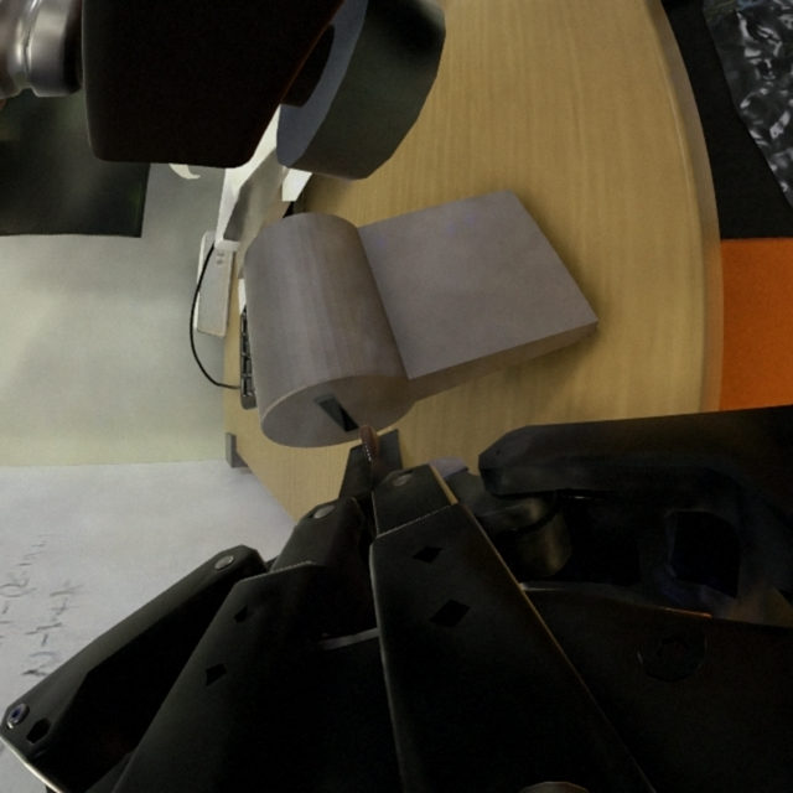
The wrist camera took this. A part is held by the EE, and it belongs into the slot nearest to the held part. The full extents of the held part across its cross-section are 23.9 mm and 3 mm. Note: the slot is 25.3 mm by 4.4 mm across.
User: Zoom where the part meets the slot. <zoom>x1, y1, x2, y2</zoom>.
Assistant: <zoom>280, 320, 430, 470</zoom>
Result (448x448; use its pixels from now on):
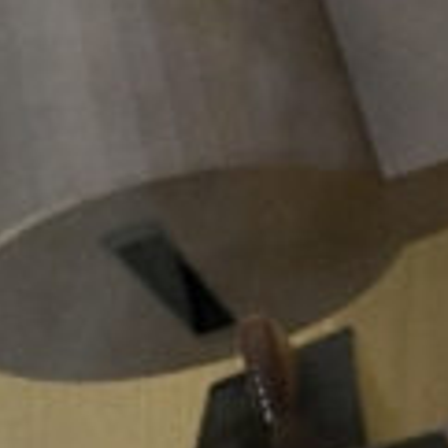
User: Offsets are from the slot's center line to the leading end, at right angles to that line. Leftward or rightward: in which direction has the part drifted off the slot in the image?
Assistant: Rightward
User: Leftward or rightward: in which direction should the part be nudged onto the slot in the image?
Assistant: Leftward
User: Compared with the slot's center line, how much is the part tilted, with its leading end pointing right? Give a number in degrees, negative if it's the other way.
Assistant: 0
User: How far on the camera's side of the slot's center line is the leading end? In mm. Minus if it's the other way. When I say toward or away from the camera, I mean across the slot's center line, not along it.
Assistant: +3.4
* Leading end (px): (277, 347)
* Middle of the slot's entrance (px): (181, 290)
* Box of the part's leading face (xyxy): [233, 305, 313, 382]
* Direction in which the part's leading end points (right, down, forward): [-0.28, -0.87, 0.42]
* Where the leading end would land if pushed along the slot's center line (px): (252, 256)
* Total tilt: 1°
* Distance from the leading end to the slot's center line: 7.8 mm
